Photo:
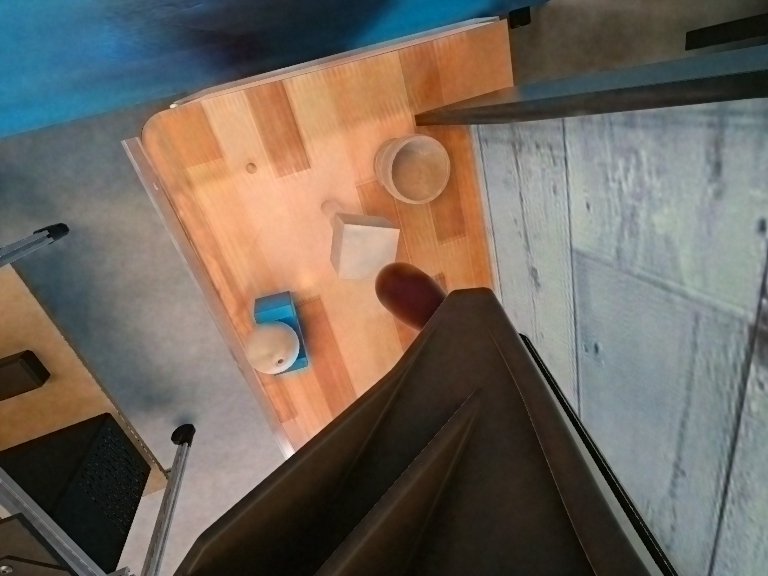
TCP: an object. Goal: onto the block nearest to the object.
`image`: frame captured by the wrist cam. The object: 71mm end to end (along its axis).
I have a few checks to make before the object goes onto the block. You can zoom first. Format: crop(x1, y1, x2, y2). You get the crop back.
crop(270, 180, 450, 360)
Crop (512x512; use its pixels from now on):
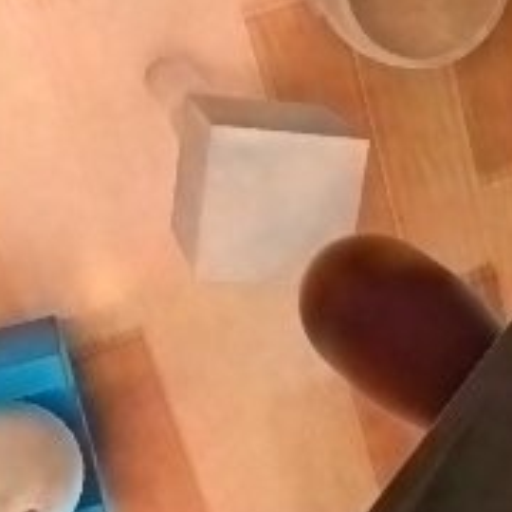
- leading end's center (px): [352, 289]
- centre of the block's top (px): [282, 209]
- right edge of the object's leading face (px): [408, 282]
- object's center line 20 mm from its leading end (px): [410, 337]
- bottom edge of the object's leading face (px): [352, 346]
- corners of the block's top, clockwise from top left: [211, 123], [372, 139], [347, 288], [193, 280]
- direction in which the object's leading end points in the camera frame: [-0.33, -0.30, 0.90]
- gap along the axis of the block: 48.3 mm
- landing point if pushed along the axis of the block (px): [273, 193]
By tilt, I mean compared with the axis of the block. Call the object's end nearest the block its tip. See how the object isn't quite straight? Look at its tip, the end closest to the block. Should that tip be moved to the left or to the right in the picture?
Right
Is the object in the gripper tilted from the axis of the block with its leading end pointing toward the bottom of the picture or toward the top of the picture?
down
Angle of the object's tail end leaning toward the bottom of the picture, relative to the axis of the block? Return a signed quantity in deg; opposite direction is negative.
-3
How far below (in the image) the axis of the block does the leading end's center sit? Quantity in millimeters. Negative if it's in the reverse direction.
-3.2
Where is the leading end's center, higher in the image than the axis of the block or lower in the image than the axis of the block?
higher
